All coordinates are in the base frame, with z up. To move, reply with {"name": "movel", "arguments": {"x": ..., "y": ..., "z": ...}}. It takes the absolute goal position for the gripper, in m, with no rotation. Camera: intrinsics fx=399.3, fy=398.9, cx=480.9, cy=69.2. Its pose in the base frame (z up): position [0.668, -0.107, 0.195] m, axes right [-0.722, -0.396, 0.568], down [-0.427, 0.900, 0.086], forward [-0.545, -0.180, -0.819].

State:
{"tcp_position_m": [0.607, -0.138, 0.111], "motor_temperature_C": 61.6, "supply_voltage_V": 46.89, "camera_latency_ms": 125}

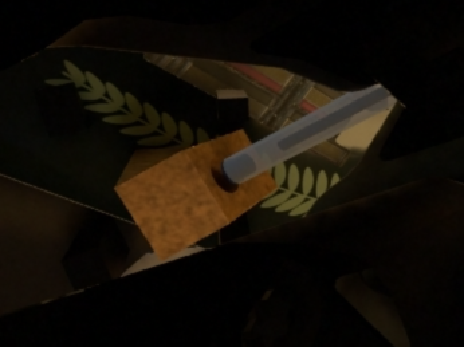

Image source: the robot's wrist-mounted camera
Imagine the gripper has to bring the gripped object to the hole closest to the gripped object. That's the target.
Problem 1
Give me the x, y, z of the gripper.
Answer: [0.607, -0.138, 0.111]

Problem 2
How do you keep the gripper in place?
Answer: {"name": "movel", "arguments": {"x": 0.607, "y": -0.138, "z": 0.111}}
